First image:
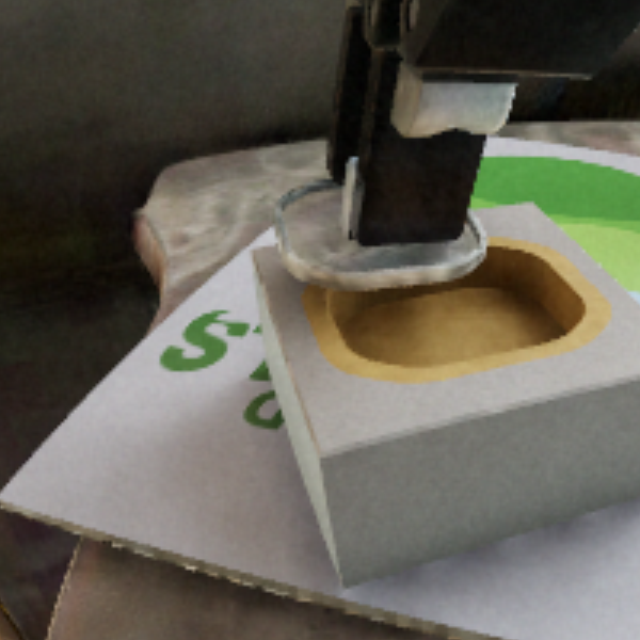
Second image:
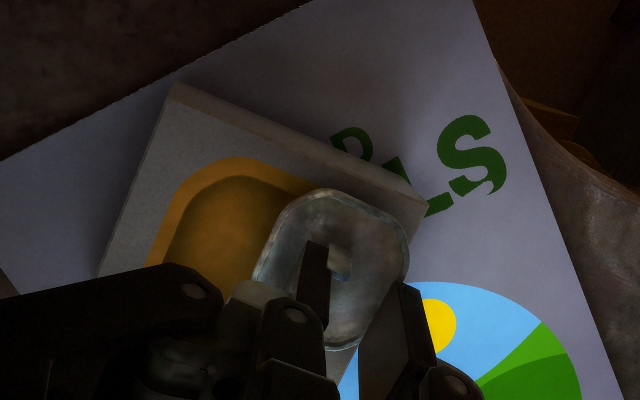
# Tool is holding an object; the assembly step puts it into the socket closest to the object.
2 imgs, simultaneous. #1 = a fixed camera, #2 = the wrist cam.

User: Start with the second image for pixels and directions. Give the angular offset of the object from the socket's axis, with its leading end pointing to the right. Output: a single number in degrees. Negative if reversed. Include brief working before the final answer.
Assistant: Leading end at x=329, y=269
10 mm back along its center line: x=327, y=286
If it were straight, that would be at x=336, y=285
The difference has a component of 8.6 px to the left
At about 4.28 px/mm, that's 8.6 / 4.28 = 2.0 mm
Its rear end leans asin(2.0 / 10) = 12° that way, so its leading end points to the right
Final answer: +12

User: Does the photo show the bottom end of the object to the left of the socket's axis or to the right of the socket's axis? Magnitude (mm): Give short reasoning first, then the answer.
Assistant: Leading end at x=329, y=269, socket at x=245, y=267
Gap along the axis ≈ 6.4 mm
Pushed straight in, it lands at x=325, y=259
Its miss has a component of 79.3 px to the right
Scale that way ≈ 3.94 px/mm
Offset = 79.3 / 3.94 = 20.1 mm
Final answer: 20.1 mm right
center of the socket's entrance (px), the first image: x=454, y=298
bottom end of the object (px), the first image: x=377, y=235
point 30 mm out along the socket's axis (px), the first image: x=459, y=142
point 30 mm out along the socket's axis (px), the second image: x=251, y=322
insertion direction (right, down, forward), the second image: [-0.14, -0.29, 0.95]
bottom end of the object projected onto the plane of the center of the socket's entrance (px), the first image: x=378, y=264
